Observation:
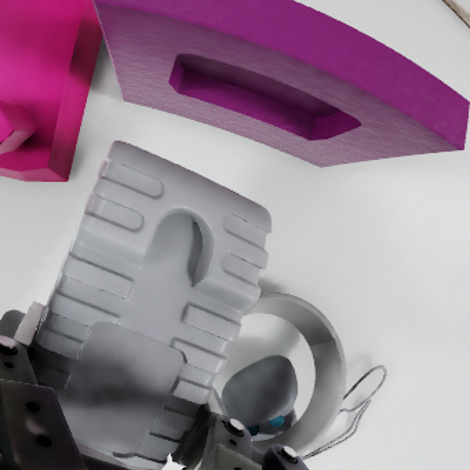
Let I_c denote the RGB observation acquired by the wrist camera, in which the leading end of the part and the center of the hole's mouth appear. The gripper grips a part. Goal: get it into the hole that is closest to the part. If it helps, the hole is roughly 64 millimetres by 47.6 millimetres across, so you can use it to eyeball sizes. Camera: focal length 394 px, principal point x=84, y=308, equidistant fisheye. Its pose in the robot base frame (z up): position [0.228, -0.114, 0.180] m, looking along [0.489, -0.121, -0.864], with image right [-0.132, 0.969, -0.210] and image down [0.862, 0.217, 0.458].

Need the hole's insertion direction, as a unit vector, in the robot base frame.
[-0.97, 0.08, -0.21]
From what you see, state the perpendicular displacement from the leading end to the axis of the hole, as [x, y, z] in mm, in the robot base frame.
[1.4, 15.9, 0.0]
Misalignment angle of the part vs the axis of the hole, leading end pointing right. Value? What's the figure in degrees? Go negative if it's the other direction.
6.7
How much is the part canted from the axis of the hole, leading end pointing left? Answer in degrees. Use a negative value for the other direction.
-6.7
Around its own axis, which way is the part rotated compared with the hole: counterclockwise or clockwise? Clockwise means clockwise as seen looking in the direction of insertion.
clockwise
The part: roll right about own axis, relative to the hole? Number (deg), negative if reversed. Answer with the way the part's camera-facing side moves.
7.2
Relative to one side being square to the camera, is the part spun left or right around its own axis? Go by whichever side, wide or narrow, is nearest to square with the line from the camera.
right
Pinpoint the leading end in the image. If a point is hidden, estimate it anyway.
x=192, y=172
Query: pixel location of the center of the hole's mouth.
x=259, y=100
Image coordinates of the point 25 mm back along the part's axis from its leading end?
x=163, y=240
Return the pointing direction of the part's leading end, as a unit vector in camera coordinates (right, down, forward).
[0.37, -0.88, -0.31]
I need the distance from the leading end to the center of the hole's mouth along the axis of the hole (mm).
32
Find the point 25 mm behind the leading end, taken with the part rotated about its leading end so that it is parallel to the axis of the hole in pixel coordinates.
x=171, y=243
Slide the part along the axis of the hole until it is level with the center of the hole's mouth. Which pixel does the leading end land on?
x=215, y=85
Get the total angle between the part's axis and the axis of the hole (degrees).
6.8
